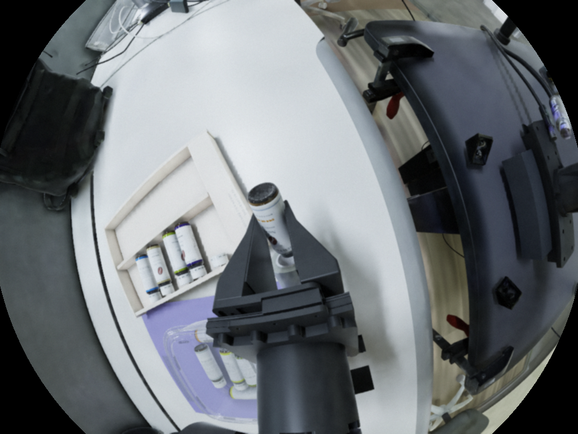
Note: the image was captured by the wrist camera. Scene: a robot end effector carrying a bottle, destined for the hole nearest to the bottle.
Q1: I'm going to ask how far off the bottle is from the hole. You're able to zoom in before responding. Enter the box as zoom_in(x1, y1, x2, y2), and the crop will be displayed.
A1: zoom_in(200, 160, 340, 300)
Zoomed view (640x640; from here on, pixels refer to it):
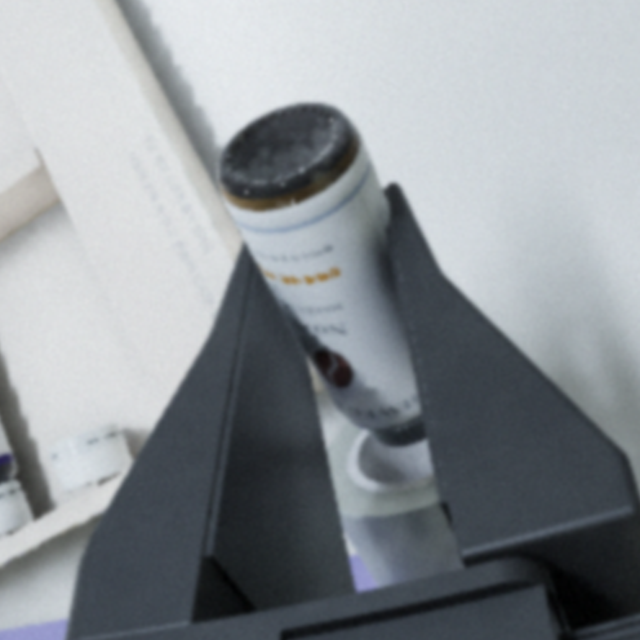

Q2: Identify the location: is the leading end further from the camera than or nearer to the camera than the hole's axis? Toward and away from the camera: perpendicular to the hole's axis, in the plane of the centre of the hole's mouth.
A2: Nearer

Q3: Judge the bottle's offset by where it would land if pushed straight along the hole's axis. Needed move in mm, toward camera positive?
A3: -4.7 mm

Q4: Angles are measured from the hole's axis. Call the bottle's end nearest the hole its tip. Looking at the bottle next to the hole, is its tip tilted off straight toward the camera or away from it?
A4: Its tip is tilted off away from the camera.

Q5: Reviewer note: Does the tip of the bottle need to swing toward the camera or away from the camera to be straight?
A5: The tip needs to swing 20° toward the camera.

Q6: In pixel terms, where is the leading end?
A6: [405, 411]

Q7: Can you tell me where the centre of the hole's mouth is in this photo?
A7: [420, 436]

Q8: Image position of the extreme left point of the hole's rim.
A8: [358, 467]

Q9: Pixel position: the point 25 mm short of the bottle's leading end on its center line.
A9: [368, 332]

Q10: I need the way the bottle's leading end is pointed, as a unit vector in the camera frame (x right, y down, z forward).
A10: [0.27, 0.69, 0.67]

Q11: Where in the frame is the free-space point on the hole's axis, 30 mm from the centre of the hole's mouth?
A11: [361, 322]

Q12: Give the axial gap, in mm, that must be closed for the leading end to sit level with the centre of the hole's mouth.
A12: 10.1 mm

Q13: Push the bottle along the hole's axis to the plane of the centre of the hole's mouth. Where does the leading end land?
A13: [424, 447]

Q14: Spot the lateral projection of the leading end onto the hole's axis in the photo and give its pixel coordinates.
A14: [401, 400]

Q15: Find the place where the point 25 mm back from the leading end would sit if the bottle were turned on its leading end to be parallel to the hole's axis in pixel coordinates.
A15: [353, 310]
